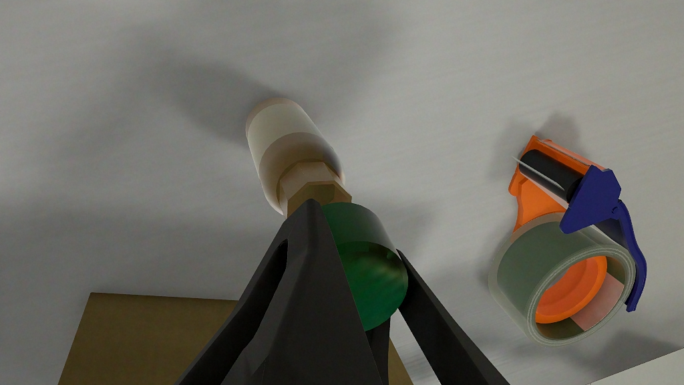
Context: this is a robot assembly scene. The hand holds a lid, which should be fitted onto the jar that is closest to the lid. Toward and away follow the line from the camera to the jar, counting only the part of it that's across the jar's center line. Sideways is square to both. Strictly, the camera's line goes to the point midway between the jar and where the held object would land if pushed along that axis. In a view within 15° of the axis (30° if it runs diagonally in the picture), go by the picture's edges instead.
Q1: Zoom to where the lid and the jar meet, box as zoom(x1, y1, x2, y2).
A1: zoom(220, 110, 440, 330)
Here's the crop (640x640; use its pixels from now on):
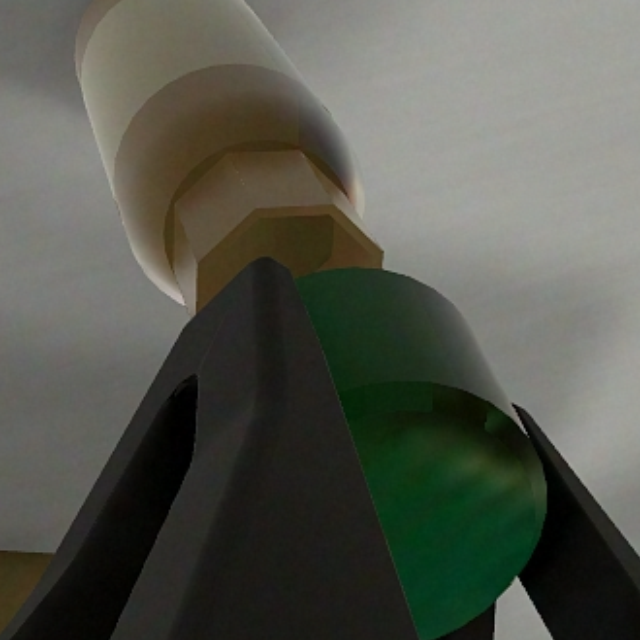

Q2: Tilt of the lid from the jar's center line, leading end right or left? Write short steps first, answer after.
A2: Leading end at (345, 396)
20 mm back along its center line: (383, 514)
If it were straight, that would be at (401, 511)
The difference has a component of 17.3 px left
At about 10.59 px/mm, that's 17.3 / 10.59 = 1.6 mm
Its back end leans asin(1.6 / 20) = 5° that way, so its leading end points right
Final answer: Right

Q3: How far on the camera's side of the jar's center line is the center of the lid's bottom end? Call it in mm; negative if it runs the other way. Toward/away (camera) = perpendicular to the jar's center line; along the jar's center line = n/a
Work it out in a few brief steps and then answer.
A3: Leading end at (345, 396), jar at (290, 294)
Gap along the axis ≈ 31.2 mm
Pushed straight on, it lands at (282, 265)
Its miss has a component of 29.3 px closer to the camera
Scale that way ≈ 6.58 px/mm
Offset = 29.3 / 6.58 = 4.5 mm
Final answer: 4.5

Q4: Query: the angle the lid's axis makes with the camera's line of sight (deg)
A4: 36
